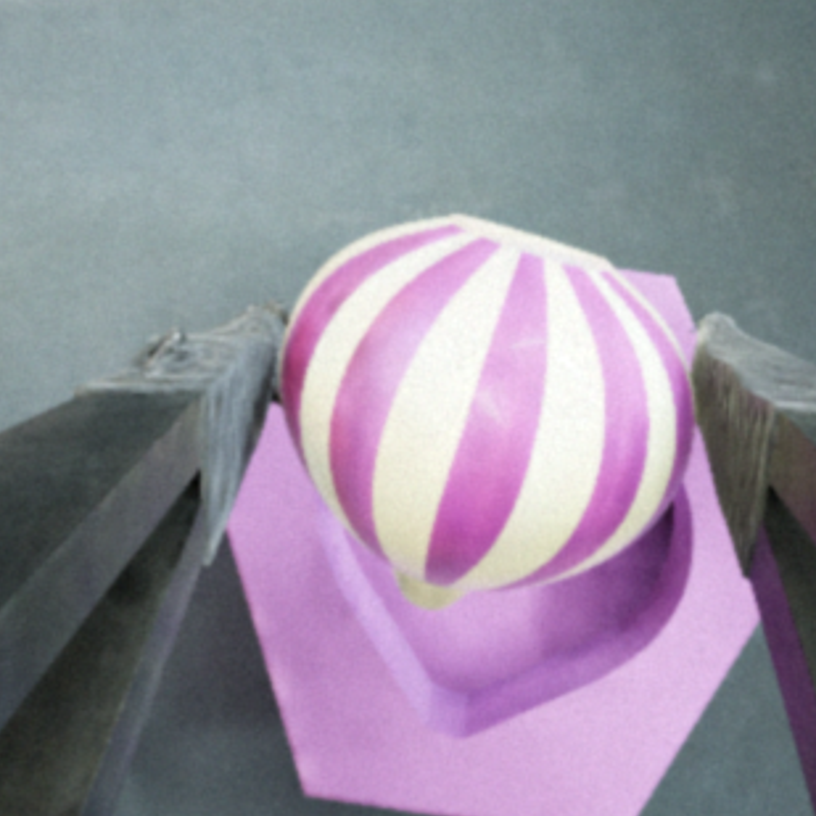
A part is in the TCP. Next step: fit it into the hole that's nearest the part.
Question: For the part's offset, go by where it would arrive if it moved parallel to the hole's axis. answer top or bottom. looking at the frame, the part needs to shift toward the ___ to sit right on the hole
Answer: bottom

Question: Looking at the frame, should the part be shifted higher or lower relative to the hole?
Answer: Lower

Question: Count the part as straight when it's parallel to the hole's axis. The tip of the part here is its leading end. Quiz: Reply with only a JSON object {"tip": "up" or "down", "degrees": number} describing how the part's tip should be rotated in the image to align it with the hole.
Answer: {"tip": "down", "degrees": 11}

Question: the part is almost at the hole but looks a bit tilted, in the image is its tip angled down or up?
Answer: its tip is angled up.

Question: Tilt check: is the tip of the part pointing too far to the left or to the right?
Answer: left

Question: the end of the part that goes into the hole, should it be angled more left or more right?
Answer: right

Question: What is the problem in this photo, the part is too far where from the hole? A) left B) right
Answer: A

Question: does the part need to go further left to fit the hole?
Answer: no
